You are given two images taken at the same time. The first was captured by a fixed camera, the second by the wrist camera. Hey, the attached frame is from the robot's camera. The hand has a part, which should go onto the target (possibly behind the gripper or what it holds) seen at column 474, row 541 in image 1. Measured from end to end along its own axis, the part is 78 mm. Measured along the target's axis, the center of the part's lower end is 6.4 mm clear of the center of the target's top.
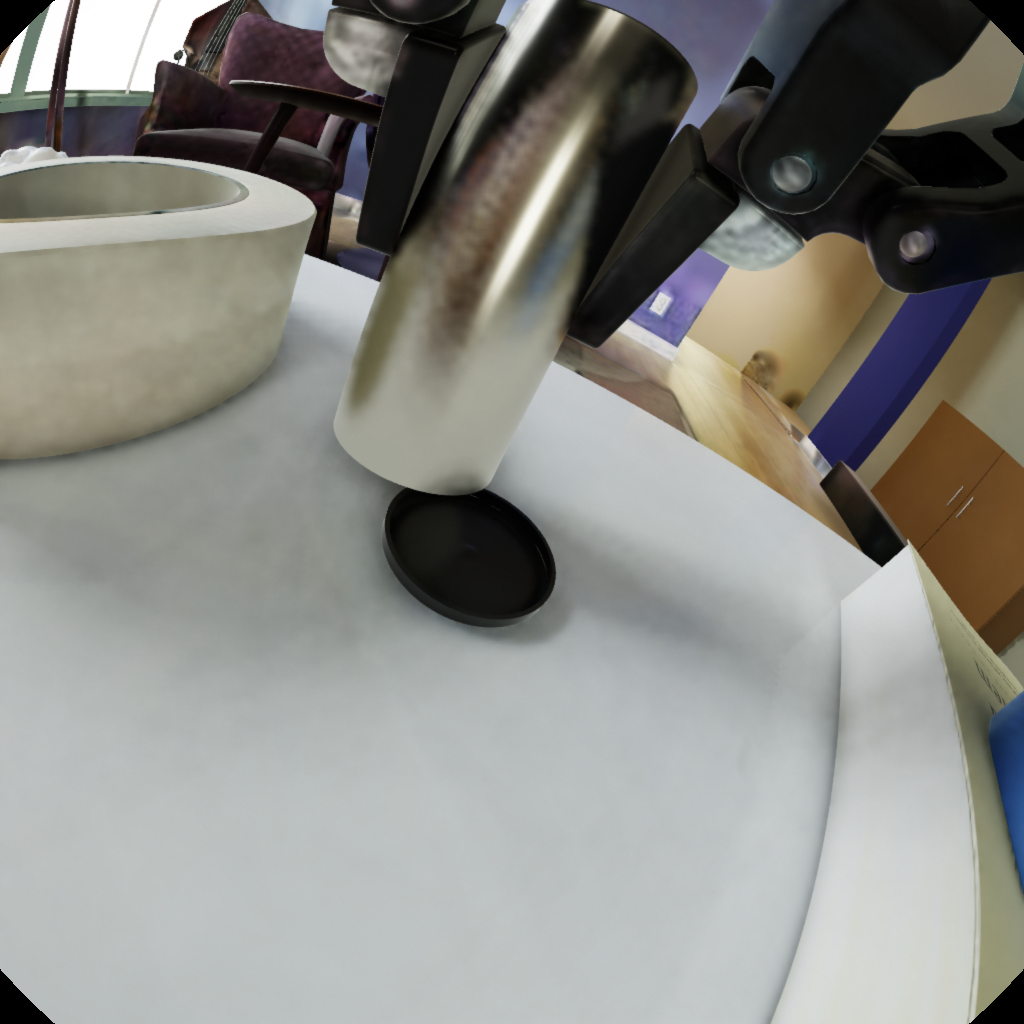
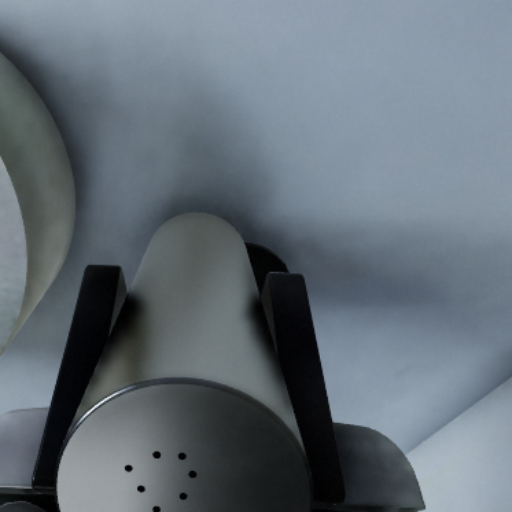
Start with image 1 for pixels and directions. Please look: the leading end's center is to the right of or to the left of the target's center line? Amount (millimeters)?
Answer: 17.3 mm left
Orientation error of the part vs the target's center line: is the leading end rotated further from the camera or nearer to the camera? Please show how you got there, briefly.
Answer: If it were straight, the part would be seen about 57° from end-on
It's seen about 63° from end-on
Its tail end leans 63 - 57 = 6° further from the camera, so its leading end points nearer to the camera
=> Nearer
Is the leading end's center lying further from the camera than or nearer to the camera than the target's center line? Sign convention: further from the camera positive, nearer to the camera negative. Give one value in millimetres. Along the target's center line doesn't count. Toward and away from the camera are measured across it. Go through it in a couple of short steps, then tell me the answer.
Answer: Image 1: leading end at (415, 442), target at (474, 541)
Image 2: leading end at (196, 261), target at (243, 290)
Let g be the gap along the axis, d the offset away from image 1's camera, and s the offset to the right in image 1
s ≈ -17.3 mm
In image 1 it looks 10.5 mm out along the axis: 0.76 g + 0.65 d + 0.09 s = 10.5
In image 2 it looks -10.3 mm out along the axis: 0.52 g - 0.81 d + 0.27 s = -10.3
Solving: g = 6.4 mm, d = 11.1 mm
=> +11.1
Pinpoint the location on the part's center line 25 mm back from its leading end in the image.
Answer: (467, 319)
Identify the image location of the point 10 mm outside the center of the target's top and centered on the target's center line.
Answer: (497, 501)
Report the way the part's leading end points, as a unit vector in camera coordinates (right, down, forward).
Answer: [-0.42, 0.76, 0.49]
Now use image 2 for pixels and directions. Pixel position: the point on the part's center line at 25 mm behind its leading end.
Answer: (194, 298)
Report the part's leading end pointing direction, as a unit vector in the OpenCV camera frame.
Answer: [0.04, -0.17, 0.98]
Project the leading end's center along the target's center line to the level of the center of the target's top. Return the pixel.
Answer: (197, 252)
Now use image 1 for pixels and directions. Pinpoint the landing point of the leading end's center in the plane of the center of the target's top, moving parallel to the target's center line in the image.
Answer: (405, 468)
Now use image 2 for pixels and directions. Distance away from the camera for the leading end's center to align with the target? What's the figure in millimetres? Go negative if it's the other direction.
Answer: +14.7
